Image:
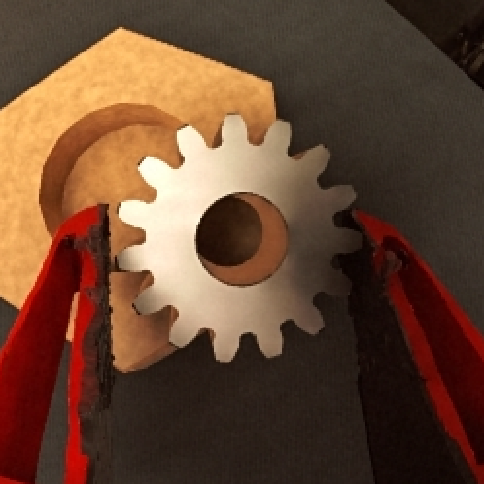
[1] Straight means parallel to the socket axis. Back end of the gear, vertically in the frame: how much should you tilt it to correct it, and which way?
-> 14°, up

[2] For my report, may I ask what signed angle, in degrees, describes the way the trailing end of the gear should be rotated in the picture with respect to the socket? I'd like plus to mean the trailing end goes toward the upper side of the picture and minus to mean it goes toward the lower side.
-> +14°

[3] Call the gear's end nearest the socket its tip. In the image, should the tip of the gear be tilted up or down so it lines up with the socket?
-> down

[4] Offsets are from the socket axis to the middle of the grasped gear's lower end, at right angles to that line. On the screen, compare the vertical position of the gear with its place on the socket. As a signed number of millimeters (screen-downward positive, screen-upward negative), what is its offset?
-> +14 mm

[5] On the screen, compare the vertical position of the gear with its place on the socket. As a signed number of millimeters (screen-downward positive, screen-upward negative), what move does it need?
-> -14 mm

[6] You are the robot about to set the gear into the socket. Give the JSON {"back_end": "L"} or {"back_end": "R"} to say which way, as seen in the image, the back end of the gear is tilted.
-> {"back_end": "R"}

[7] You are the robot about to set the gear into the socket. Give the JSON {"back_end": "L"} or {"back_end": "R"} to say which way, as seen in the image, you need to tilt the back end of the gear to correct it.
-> {"back_end": "L"}

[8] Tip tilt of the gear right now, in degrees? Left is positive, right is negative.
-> +10°

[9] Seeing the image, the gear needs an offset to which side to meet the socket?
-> The left

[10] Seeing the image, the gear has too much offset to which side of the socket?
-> The right

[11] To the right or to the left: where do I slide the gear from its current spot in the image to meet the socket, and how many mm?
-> To the left, 26 mm
